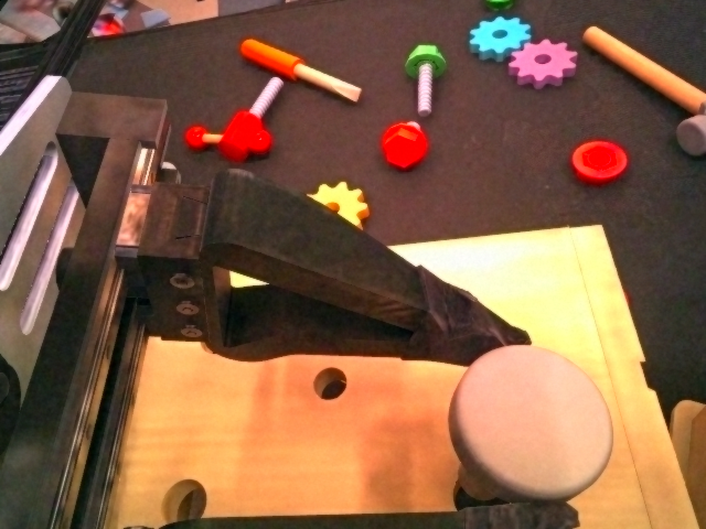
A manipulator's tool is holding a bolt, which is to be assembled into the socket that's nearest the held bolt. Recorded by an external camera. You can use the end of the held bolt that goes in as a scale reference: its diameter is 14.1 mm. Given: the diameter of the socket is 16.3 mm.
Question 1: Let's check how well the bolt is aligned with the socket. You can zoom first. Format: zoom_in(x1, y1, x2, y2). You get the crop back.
zoom_in(430, 379, 580, 529)
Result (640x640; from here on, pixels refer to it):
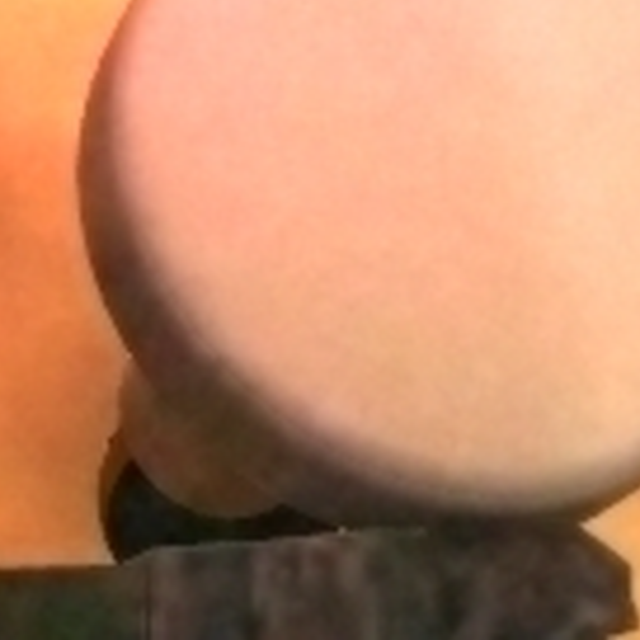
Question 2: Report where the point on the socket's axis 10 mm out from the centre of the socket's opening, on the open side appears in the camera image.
[217, 471]
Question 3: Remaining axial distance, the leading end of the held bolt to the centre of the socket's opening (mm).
Can't tell exactly from nearly end-on: roughly 0 to 17 mm. A side view would settle it.
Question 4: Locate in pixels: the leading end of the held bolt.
[216, 414]
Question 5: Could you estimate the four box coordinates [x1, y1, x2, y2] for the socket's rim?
[98, 382, 339, 634]
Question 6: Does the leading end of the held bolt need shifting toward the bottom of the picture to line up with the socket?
Yes
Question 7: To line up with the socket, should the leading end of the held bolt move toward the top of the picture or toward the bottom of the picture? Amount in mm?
5.4 mm down
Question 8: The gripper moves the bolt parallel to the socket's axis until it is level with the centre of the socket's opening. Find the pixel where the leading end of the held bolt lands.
[216, 422]
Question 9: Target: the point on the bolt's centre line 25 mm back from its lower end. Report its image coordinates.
[301, 315]
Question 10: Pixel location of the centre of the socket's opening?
[217, 504]
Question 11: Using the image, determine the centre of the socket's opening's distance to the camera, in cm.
17.8 cm
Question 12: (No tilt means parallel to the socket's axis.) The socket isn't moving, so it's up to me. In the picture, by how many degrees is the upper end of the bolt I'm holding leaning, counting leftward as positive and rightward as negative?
-12.0°
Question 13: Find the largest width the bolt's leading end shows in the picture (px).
217
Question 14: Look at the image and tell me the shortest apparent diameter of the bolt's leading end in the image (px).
187
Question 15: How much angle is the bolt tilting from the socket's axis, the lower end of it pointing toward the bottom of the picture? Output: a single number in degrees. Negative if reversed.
-0.8
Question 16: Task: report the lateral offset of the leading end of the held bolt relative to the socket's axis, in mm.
5.4
